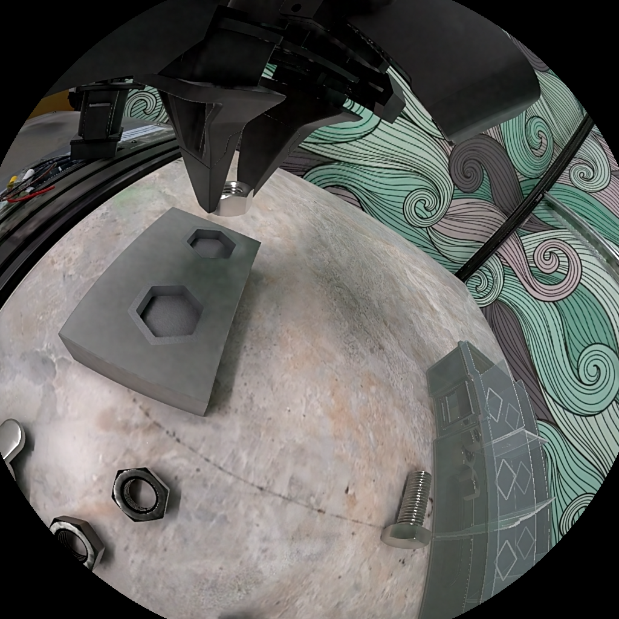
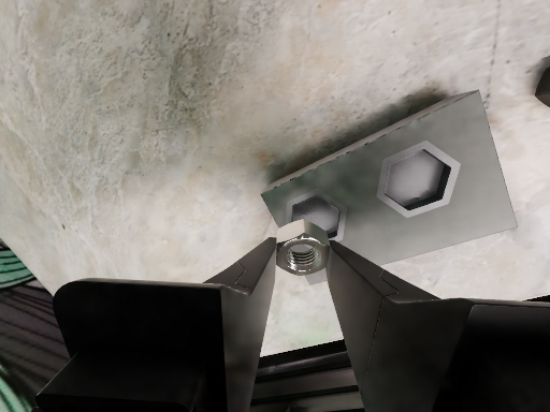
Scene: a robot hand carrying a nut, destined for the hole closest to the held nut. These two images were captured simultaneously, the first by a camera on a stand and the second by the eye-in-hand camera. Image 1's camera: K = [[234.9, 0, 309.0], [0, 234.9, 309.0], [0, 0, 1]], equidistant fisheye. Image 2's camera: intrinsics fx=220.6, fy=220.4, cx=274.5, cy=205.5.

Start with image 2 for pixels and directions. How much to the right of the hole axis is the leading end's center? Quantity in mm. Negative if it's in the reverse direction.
-5.4
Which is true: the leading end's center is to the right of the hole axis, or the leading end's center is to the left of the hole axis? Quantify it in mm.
Left, 5.4 mm
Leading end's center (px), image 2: (300, 239)
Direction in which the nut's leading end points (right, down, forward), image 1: [-0.24, 0.64, 0.74]
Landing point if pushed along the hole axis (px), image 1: (217, 239)
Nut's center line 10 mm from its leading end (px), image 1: (229, 191)
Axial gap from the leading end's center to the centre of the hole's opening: 23.5 mm
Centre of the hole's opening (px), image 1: (212, 242)
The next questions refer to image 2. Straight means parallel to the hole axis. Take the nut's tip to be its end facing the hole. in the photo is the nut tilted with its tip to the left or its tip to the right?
left
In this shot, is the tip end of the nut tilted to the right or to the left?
It's tilted to the left.
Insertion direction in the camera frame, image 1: [-0.48, 0.60, 0.64]
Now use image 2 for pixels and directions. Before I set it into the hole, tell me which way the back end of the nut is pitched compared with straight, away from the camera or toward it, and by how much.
Away from the camera by 10°
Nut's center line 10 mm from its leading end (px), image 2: (301, 253)
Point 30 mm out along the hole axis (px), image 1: (225, 199)
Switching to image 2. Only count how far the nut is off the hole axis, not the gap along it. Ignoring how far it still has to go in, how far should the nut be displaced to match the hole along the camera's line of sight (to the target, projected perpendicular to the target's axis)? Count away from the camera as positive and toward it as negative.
-1.3 mm
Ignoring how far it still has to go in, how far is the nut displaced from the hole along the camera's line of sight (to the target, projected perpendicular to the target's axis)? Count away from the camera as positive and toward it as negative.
+1.3 mm
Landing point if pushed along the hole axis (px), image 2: (305, 221)
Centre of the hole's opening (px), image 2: (314, 220)
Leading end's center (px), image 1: (228, 207)
